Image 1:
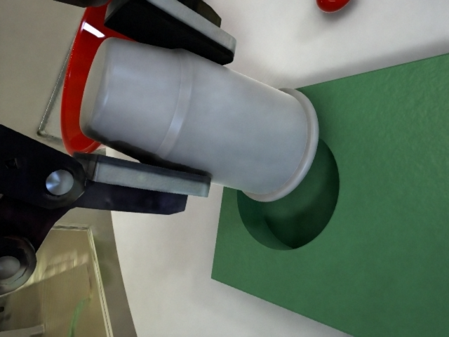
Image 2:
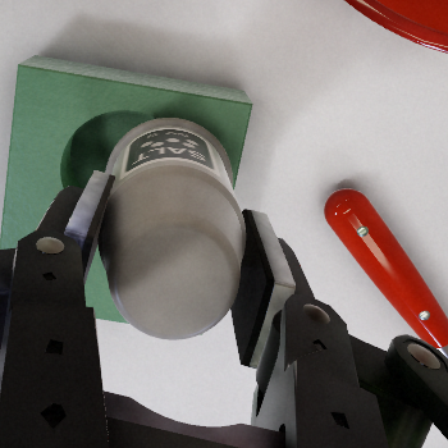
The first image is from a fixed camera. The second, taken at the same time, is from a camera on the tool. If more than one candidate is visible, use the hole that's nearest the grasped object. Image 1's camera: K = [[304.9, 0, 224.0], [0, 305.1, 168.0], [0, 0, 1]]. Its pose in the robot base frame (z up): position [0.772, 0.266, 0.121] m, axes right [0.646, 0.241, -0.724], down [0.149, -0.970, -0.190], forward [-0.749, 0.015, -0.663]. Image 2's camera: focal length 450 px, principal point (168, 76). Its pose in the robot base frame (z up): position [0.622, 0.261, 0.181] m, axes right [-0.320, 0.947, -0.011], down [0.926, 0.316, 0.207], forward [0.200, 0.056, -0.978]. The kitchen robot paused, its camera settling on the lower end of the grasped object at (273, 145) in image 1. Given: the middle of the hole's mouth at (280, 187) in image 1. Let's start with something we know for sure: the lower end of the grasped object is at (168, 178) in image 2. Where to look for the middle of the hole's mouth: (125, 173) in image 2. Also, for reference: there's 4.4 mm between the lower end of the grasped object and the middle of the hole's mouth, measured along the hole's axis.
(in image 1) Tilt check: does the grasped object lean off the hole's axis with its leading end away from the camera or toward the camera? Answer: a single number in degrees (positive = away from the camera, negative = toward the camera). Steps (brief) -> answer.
Leading end at (273, 145)
50 mm back along its center line: (161, 108)
If it were straight, that would be at (171, 106)
The difference has a component of 10.0 px away from the camera
At about 1.57 px/mm, that's 10.0 / 1.57 = 6.4 mm
Its rear end leans asin(6.4 / 50) = 7° that way, so its leading end points toward the camera
Final answer: -7

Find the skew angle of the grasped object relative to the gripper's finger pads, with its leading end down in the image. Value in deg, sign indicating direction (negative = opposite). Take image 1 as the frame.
0

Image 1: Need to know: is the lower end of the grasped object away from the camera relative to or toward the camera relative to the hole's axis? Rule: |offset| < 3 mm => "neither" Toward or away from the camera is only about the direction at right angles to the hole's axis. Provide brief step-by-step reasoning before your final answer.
Image 1: leading end at (273, 145), hole at (280, 187)
Image 2: leading end at (168, 178), hole at (125, 173)
Let g be the gap along the axis, d the offset away from image 1's camera, and s the offset downward in image 1
s ≈ -15.1 mm
In image 1 it looks 6.7 mm out along the axis: 0.61 g + 0.79 d + 0.08 s = 6.7
In image 2 it looks -1.7 mm out along the axis: 0.42 g - 0.89 d - 0.16 s = -1.7
Solving: g = 4.3 mm, d = 6.7 mm
Final answer: Away

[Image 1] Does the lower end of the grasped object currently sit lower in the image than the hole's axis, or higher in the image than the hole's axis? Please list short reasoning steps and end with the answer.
Leading end at (273, 145), hole at (280, 187)
Gap along the axis ≈ 4.4 mm
Pushed straight in, it lands at (280, 148)
Its miss has a component of 36.6 px up in the image
Scale that way ≈ 2.43 px/mm
Offset = 36.6 / 2.43 = 15.1 mm
Final answer: Higher
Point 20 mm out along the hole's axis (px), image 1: (247, 178)
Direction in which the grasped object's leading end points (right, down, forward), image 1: [0.80, 0.20, 0.56]
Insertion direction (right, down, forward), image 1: [0.72, 0.19, 0.66]
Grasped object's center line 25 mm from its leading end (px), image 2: (170, 203)
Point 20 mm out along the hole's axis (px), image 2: (119, 198)
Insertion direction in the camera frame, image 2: [0.01, -0.21, 0.98]
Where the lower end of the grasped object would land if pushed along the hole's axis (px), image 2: (168, 173)

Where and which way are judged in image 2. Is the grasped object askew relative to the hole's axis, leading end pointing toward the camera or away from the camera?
Away

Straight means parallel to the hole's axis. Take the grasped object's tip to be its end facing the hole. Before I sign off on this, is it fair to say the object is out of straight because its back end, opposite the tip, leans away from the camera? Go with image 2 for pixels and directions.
No

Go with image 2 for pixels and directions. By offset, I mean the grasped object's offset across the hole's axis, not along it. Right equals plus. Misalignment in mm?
16.3 mm

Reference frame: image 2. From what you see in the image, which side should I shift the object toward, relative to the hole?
The left
